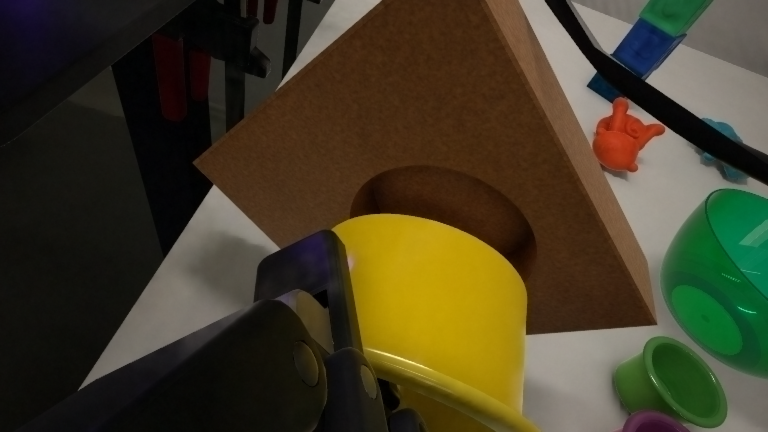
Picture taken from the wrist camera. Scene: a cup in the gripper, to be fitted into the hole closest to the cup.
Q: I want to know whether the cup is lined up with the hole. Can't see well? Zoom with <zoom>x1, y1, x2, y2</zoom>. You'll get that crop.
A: <zoom>200, 30, 600, 430</zoom>
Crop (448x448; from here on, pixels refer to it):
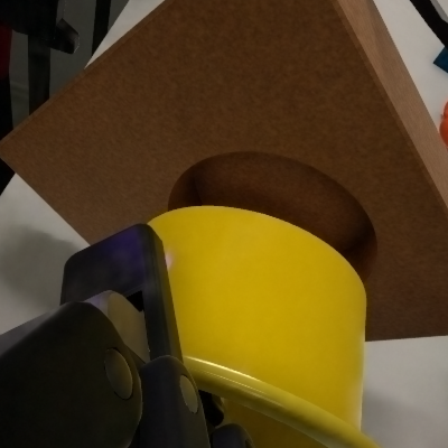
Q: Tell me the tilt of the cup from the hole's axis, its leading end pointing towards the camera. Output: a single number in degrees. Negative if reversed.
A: 7
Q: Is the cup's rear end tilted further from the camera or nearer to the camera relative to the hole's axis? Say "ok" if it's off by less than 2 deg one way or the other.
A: further
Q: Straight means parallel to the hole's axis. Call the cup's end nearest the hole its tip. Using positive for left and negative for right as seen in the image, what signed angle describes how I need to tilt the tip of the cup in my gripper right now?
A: -4°
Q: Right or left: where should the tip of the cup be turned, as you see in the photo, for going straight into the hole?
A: right
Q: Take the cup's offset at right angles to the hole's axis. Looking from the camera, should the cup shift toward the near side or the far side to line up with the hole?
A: Far side
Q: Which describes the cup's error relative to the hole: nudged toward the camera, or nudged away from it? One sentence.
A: It's nudged toward the camera.
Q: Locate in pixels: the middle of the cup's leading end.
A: (245, 276)
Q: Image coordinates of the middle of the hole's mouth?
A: (264, 239)
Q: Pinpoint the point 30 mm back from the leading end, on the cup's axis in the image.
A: (218, 371)
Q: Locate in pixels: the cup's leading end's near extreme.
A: (270, 211)
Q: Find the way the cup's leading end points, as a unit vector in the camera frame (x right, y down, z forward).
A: [0.30, -0.74, 0.60]
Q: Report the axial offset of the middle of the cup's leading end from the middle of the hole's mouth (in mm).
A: 27 mm
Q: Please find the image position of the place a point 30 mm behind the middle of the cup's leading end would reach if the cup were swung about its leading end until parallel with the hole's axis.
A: (213, 364)
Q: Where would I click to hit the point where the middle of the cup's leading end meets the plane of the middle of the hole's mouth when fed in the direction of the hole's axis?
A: (267, 219)
